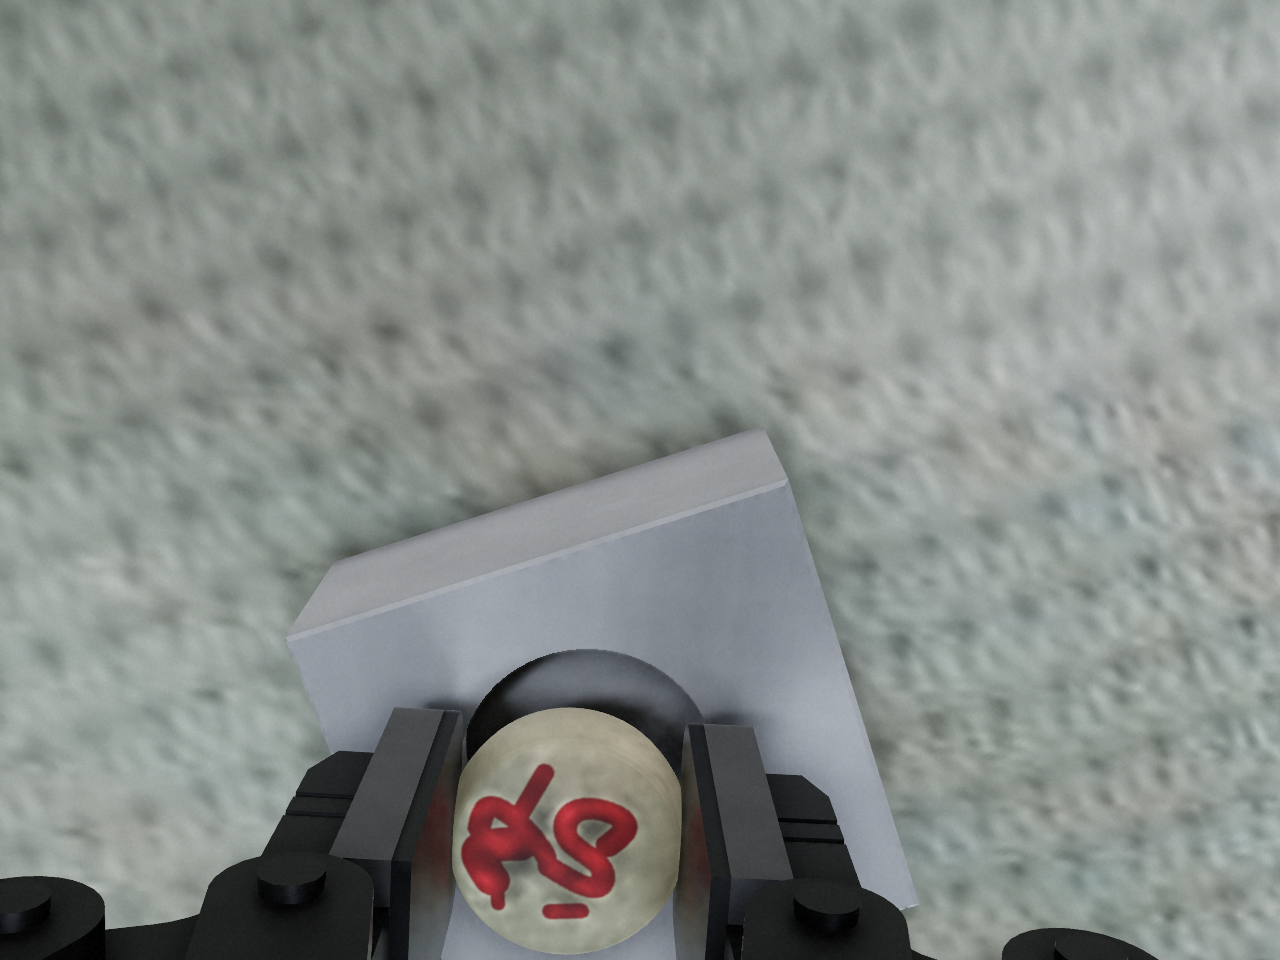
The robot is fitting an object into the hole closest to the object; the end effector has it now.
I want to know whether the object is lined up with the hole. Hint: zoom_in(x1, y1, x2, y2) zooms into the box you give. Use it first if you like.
zoom_in(290, 440, 810, 960)
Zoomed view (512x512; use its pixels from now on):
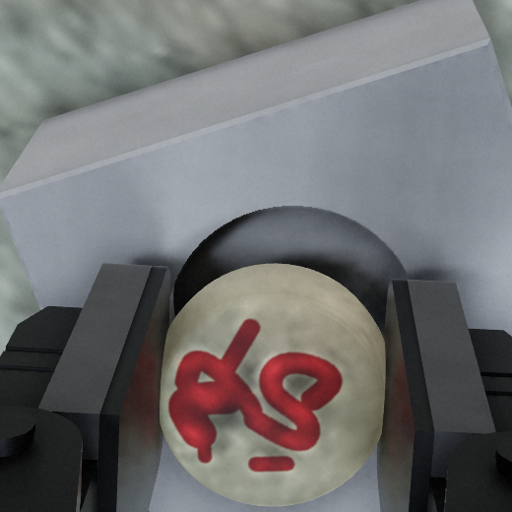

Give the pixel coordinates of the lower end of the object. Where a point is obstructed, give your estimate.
(275, 361)

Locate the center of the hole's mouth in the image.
(293, 324)

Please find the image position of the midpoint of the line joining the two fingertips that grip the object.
(273, 386)

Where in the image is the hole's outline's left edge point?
(167, 317)

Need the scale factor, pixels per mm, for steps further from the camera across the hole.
8.5

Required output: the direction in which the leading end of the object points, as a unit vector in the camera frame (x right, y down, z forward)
[-0.02, -0.22, 0.98]

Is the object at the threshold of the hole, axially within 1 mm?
Yes

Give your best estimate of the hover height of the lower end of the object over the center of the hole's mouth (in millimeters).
0.2 mm

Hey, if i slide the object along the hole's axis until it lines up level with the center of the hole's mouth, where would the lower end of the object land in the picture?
(275, 360)

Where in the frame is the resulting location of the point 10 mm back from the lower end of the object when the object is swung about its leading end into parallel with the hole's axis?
(272, 404)

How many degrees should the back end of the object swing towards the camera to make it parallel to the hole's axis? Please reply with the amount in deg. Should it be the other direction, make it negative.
-1

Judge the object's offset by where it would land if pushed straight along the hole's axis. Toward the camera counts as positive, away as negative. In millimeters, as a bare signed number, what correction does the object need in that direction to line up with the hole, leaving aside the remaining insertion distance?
4.3

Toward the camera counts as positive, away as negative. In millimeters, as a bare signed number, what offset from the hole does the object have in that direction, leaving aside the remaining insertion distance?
-4.3

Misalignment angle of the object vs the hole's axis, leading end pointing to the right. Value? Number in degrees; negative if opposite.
0
